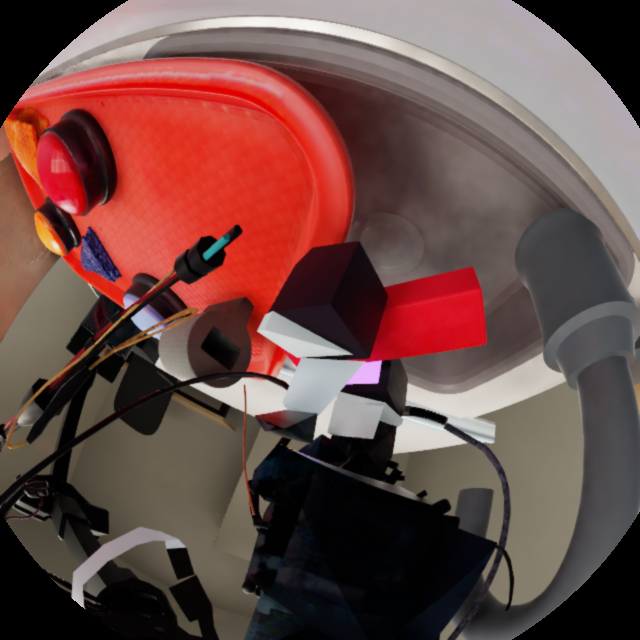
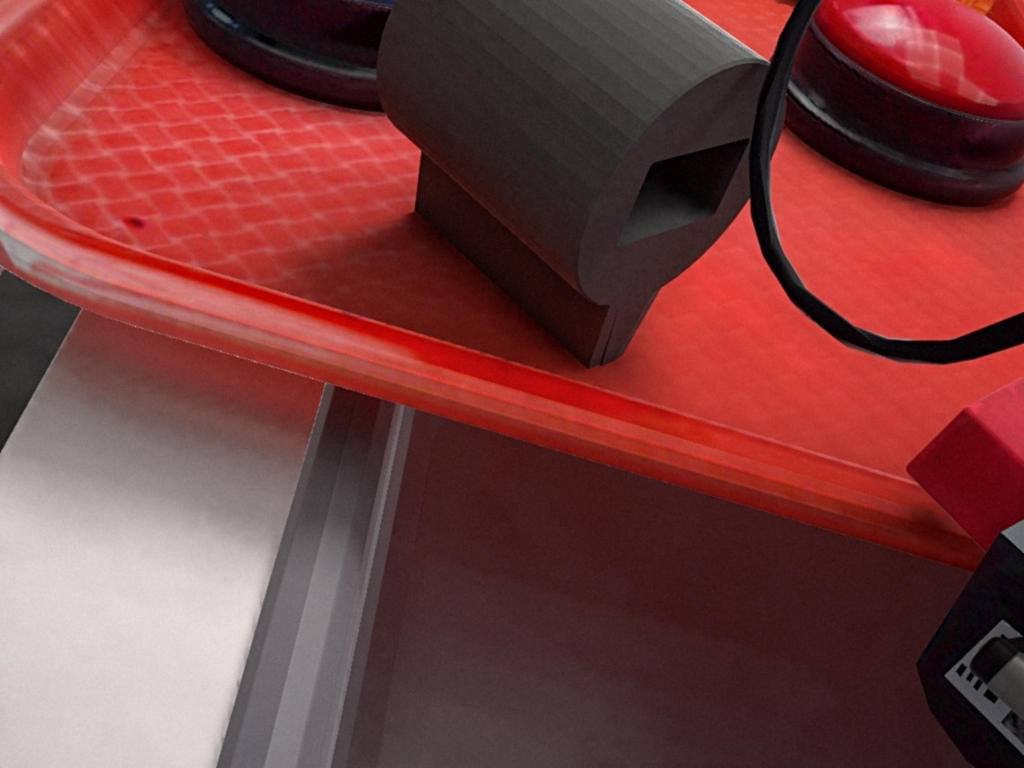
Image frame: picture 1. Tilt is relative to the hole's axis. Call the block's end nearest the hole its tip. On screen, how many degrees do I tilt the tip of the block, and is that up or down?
6°, up
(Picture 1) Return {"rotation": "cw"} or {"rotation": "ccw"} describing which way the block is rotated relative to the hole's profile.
{"rotation": "cw"}
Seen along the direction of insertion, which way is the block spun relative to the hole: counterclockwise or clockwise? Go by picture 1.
It's spun clockwise.
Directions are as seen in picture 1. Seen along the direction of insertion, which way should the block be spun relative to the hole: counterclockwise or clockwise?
It should be spun counterclockwise.
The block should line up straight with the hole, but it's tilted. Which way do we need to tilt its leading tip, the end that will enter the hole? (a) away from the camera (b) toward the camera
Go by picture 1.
a
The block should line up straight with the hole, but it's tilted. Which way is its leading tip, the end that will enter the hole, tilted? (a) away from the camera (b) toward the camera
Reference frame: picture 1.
b
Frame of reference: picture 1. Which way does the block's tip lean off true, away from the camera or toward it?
Toward
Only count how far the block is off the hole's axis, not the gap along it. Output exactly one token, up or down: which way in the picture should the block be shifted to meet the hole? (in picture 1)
down
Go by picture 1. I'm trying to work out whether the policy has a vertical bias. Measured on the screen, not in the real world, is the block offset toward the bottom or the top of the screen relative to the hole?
Top
